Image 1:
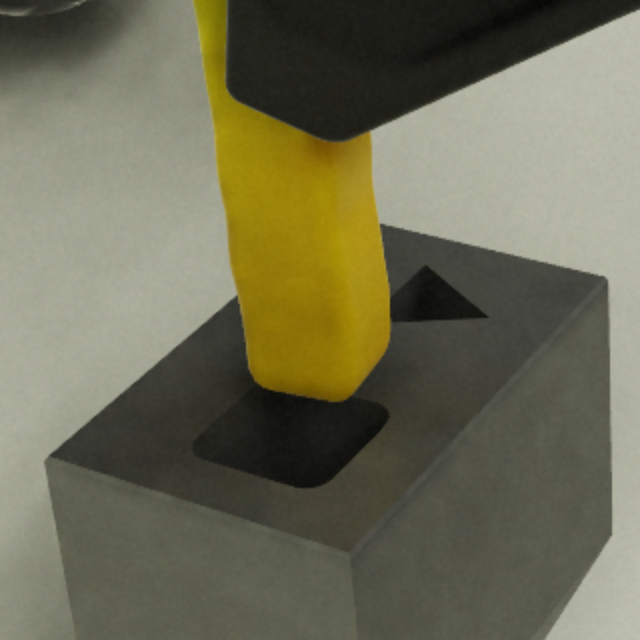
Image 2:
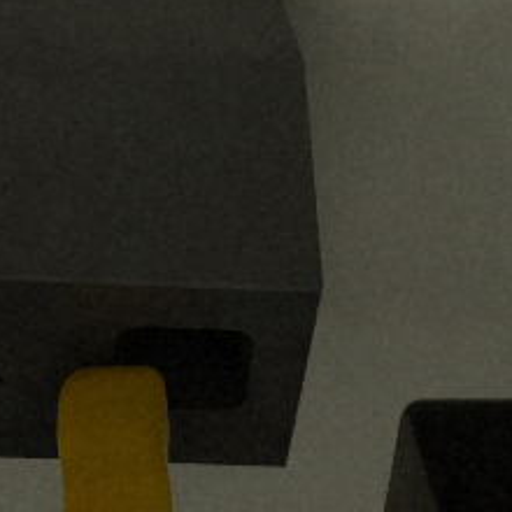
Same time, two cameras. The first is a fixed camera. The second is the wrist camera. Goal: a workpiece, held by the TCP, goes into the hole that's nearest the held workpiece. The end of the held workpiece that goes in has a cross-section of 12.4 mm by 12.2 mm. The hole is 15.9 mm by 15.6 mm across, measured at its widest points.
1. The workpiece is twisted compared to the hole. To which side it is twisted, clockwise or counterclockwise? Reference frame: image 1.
Counterclockwise
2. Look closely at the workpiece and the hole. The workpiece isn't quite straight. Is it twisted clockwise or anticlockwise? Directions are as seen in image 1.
anticlockwise
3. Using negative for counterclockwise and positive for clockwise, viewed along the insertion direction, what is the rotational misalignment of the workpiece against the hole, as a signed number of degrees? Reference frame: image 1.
-7.1°
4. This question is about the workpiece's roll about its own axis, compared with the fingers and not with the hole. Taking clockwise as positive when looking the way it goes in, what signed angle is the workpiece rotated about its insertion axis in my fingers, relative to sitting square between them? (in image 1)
-4.8°
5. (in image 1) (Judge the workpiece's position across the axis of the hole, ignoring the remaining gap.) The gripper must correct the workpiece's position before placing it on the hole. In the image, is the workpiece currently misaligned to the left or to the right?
To the right
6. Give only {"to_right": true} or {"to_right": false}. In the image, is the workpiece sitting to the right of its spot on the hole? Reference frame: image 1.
{"to_right": true}
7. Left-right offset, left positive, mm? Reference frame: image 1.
-3.6 mm
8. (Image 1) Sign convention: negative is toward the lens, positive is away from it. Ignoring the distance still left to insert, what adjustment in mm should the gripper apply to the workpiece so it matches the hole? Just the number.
-6.3
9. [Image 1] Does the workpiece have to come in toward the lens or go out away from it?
in
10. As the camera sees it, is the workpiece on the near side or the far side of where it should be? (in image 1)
the far side
